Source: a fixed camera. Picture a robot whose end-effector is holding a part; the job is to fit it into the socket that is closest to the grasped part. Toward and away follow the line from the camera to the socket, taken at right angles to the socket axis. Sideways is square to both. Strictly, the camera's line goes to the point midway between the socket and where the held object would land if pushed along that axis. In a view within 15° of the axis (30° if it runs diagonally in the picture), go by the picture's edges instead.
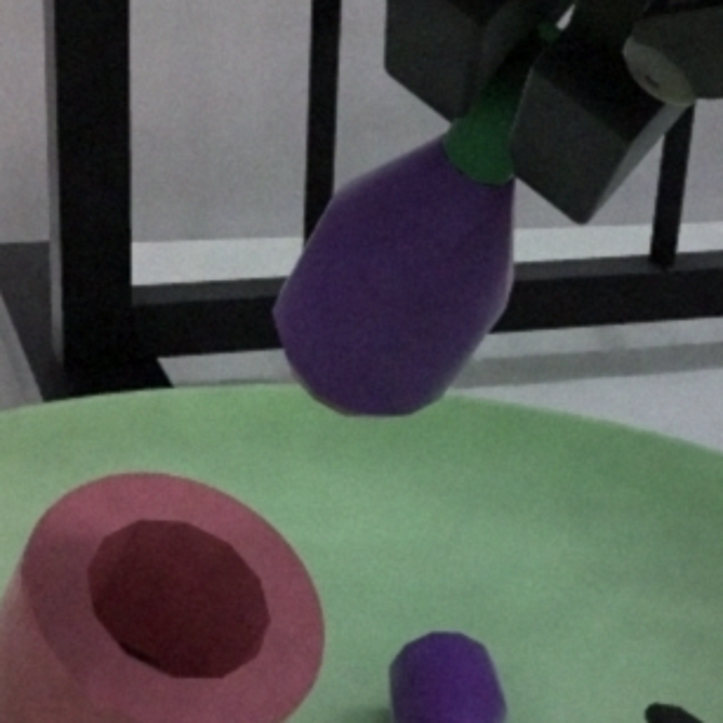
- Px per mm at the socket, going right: 11.2

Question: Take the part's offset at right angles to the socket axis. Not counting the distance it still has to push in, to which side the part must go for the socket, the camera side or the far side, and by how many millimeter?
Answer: To the camera side, 5.5 mm.
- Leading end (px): (344, 368)

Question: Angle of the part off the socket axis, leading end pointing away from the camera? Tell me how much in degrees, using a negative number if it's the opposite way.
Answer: 0

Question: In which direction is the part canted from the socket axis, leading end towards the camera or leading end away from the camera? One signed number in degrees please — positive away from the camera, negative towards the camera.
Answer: 0
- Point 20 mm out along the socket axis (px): (262, 458)
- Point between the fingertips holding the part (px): (561, 69)

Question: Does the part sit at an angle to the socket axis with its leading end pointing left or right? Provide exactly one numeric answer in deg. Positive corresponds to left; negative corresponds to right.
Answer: 1
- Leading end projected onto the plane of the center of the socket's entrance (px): (221, 568)

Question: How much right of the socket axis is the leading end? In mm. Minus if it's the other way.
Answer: 1.9

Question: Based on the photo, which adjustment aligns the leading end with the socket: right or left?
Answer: Left
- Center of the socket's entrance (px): (180, 596)
